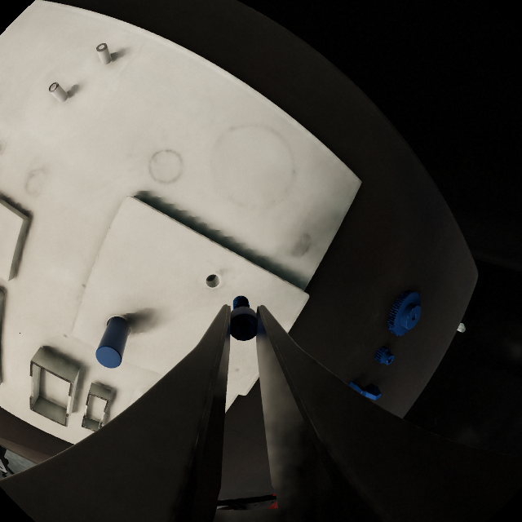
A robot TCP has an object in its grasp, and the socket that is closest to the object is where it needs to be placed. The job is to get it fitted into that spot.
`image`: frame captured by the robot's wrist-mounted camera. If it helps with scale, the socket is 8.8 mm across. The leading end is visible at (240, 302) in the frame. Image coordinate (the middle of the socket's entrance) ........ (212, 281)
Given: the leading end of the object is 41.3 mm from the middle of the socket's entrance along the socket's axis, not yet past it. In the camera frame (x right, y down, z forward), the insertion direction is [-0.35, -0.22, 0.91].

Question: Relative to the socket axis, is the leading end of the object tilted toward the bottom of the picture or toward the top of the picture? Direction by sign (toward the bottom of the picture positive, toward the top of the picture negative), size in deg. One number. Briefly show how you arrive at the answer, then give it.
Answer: Leading end at (240, 302)
20 mm back along its center line: (242, 319)
If it were straight, that would be at (253, 320)
The difference has a component of 1.8 px toward the top of the picture
At about 2.07 px/mm, that's 1.8 / 2.07 = 0.9 mm
Its tail end leans asin(0.9 / 20) = 3° that way, so its leading end points toward the bottom of the picture
Final answer: 3
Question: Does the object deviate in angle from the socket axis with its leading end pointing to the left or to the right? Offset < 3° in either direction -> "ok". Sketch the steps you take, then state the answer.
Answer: Leading end at (240, 302)
20 mm back along its center line: (242, 319)
If it were straight, that would be at (253, 320)
The difference has a component of 10.5 px to the left
At about 2.28 px/mm, that's 10.5 / 2.28 = 4.6 mm
Its tail end leans asin(4.6 / 20) = 13° that way, so its leading end points to the right
Final answer: right
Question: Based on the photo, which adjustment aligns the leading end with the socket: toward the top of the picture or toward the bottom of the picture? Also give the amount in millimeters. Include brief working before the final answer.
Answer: Leading end at (240, 302), socket at (212, 281)
Gap along the axis ≈ 41.3 mm
Pushed straight in, it lands at (223, 278)
Its miss has a component of 1.4 px toward the top of the picture
Scale that way ≈ 1.45 px/mm
Offset = 1.4 / 1.45 = 1.0 mm
Final answer: down, 1.0 mm
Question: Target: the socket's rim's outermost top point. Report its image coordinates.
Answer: (212, 274)
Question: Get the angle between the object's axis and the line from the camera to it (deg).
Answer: 21°
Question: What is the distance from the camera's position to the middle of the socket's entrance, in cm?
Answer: 15.6 cm
